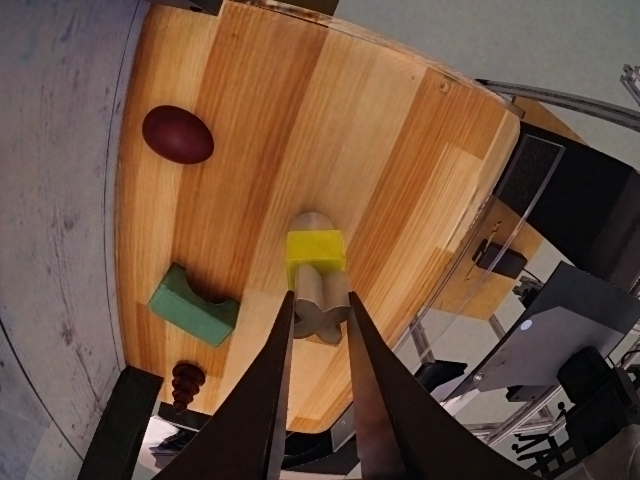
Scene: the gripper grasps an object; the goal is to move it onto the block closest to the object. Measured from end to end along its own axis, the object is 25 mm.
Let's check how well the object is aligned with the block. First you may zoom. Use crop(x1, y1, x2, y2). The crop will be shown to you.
crop(260, 230, 380, 350)
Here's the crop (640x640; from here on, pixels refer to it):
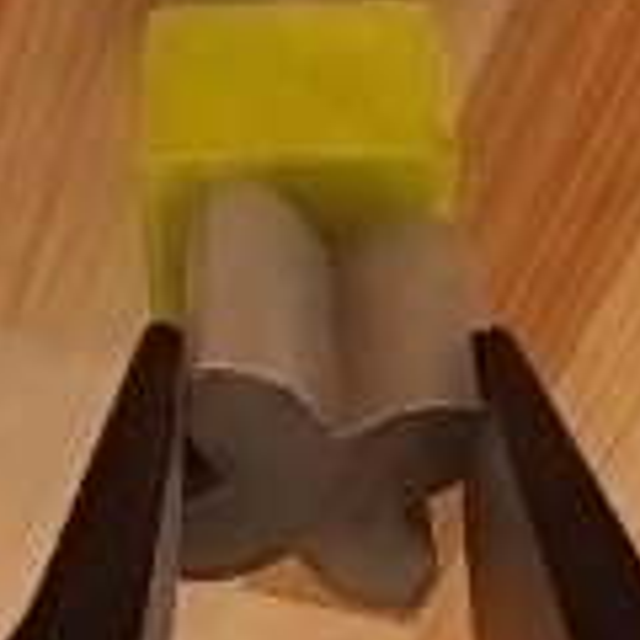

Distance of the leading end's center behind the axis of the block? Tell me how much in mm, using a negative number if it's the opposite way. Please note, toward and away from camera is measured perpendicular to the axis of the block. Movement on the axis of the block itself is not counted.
-0.4

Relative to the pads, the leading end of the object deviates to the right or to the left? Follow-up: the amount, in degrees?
Left, 1°

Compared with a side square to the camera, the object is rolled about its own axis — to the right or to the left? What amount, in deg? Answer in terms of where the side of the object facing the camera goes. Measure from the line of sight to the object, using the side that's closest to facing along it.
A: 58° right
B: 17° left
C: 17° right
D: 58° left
C

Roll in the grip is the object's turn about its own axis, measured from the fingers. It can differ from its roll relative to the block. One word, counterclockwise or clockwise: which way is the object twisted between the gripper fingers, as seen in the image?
clockwise

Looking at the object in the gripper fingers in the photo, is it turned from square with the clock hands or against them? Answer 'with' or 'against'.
with

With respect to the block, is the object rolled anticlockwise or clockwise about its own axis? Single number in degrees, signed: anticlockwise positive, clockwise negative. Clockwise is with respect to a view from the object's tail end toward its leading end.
-16

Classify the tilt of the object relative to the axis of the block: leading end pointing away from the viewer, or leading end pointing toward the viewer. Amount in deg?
0°
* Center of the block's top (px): (300, 288)
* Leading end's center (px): (305, 304)
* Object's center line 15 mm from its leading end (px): (311, 416)
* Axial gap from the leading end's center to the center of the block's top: 3.1 mm
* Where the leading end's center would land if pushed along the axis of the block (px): (304, 284)
